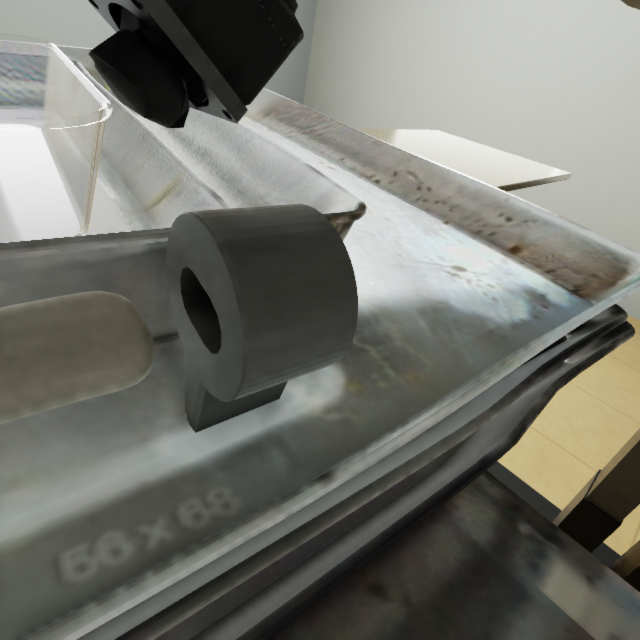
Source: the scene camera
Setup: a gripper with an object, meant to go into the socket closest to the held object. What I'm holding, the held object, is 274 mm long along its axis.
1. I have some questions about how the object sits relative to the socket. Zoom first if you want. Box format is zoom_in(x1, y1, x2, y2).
zoom_in(0, 160, 330, 490)
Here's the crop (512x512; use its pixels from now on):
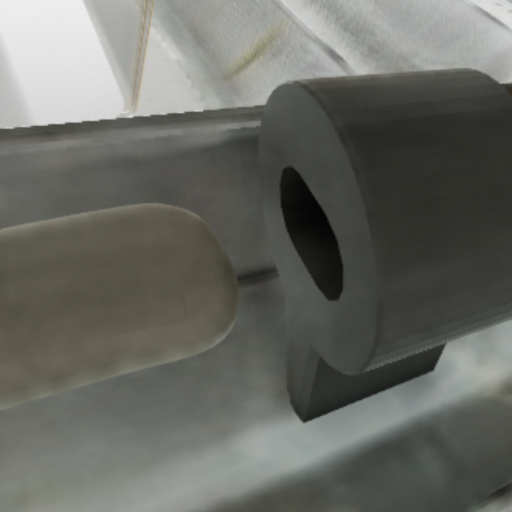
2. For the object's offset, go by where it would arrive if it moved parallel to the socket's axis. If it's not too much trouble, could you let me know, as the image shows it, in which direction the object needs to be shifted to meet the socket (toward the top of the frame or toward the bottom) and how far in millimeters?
Toward the top of the frame, 2 mm
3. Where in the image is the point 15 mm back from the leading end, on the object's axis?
(114,292)
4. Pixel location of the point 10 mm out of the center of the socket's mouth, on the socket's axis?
(249,245)
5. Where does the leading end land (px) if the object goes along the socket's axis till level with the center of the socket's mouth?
(316,243)
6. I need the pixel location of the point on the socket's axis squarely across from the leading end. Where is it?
(218,252)
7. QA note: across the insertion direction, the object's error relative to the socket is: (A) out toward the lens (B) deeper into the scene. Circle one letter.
A
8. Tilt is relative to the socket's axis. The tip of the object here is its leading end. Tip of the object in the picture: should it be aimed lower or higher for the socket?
lower
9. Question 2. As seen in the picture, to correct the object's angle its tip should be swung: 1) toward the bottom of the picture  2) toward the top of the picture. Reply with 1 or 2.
1
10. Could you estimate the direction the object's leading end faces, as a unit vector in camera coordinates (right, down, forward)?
[0.78, -0.25, 0.58]
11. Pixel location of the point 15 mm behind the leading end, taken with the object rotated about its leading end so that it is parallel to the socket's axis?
(113,288)
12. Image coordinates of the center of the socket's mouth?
(309,232)
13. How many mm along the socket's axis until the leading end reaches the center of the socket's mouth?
15 mm
